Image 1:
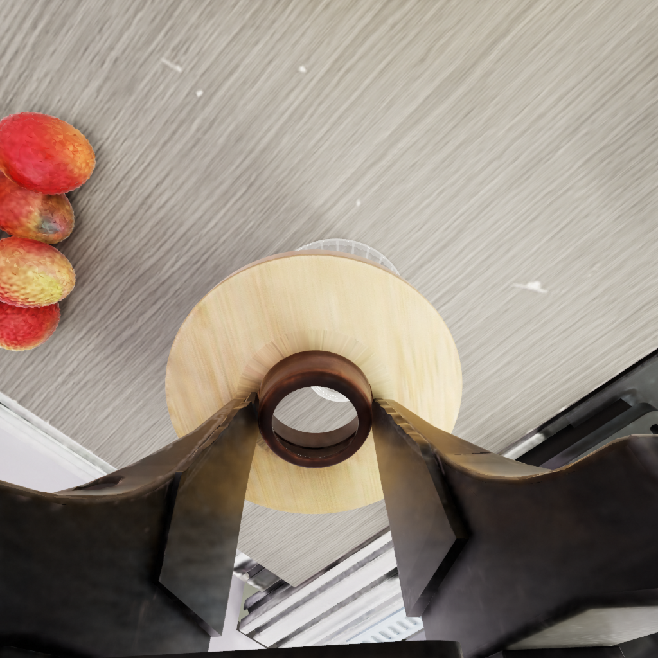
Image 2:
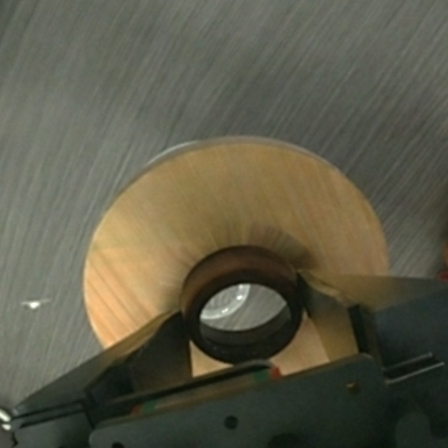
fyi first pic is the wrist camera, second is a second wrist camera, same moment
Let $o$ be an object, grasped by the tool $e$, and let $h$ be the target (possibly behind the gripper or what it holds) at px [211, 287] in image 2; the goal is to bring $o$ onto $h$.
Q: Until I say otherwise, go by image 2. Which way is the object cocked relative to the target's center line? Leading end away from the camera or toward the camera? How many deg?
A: 2° toward
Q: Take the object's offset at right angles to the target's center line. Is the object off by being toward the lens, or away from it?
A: Toward the lens, 5.0 mm.
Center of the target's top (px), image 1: (341, 371)
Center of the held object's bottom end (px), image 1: (315, 387)
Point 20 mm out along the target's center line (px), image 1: (344, 395)
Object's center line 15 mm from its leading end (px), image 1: (315, 406)
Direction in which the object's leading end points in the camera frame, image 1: [-0.03, -0.35, 0.94]
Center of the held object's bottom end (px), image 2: (237, 283)
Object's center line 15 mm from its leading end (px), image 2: (241, 304)
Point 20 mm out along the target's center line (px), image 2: (213, 313)
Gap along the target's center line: 8.7 mm
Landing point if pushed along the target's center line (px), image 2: (235, 273)
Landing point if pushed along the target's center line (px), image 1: (316, 377)
